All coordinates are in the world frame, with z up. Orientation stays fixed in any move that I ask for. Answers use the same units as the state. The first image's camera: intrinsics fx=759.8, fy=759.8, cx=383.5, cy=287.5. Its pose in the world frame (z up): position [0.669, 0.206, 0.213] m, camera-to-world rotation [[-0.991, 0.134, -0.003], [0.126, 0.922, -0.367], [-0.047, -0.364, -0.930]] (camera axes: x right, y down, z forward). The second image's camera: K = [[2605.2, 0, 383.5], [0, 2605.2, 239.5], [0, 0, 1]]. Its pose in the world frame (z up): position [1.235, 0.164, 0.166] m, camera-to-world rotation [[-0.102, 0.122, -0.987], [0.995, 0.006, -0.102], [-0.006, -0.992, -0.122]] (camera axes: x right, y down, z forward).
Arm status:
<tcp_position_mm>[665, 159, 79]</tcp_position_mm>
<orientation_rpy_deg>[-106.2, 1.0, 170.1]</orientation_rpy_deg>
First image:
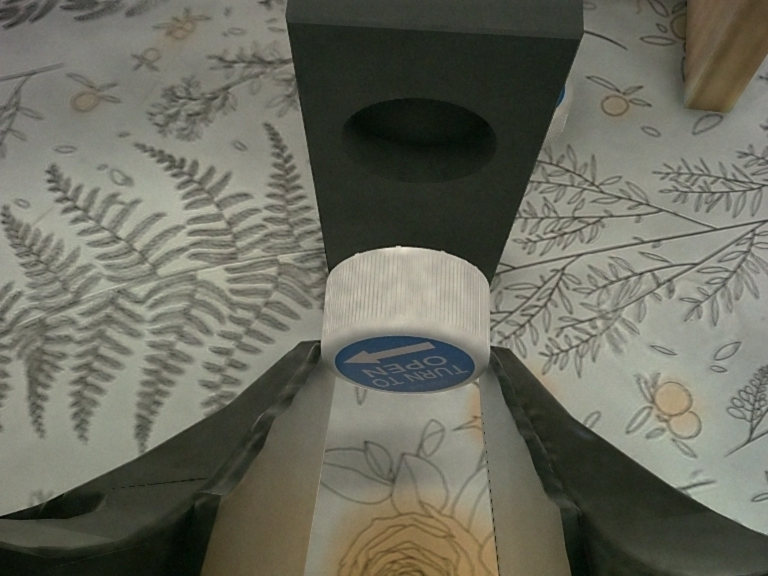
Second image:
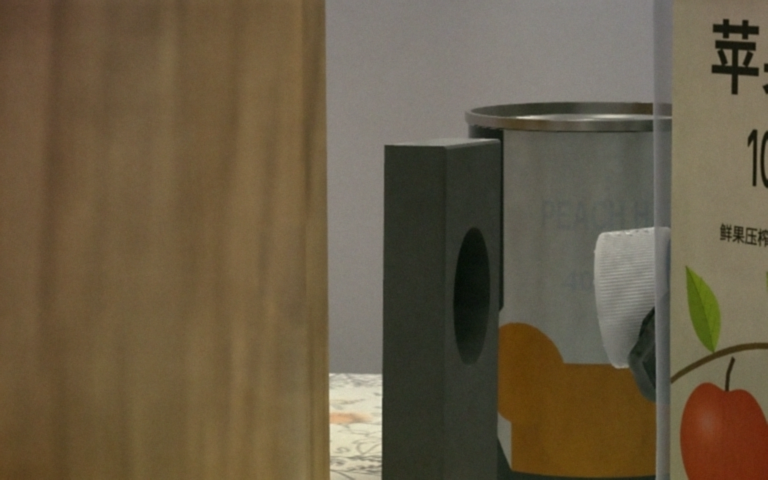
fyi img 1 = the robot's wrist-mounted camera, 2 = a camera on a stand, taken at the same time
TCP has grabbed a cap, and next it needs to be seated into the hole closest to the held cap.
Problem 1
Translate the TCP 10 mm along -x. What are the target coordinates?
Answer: [655, 159, 79]
